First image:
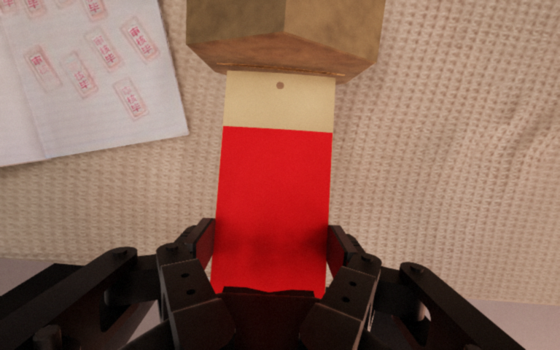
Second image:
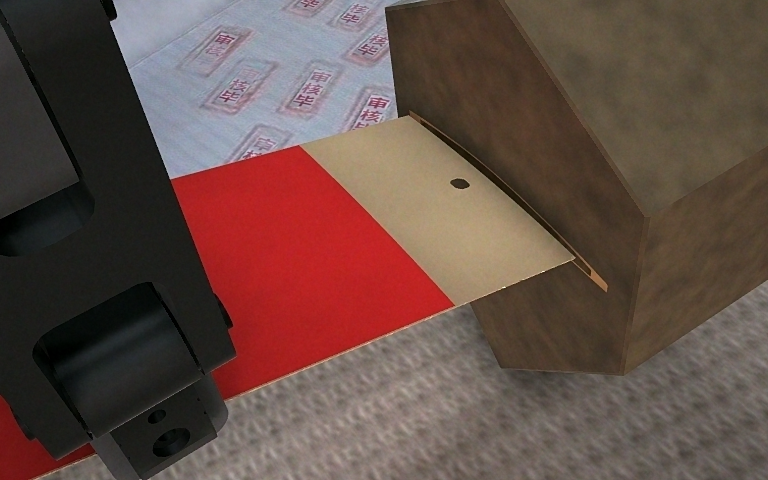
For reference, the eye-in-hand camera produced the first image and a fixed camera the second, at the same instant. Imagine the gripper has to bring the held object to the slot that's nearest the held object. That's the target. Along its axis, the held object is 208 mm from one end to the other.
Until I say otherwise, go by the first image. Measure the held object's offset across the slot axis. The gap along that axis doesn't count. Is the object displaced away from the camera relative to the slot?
No

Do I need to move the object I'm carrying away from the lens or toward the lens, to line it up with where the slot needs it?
I need to move it away from the lens.

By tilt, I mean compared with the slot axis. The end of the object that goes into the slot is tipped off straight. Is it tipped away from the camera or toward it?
away
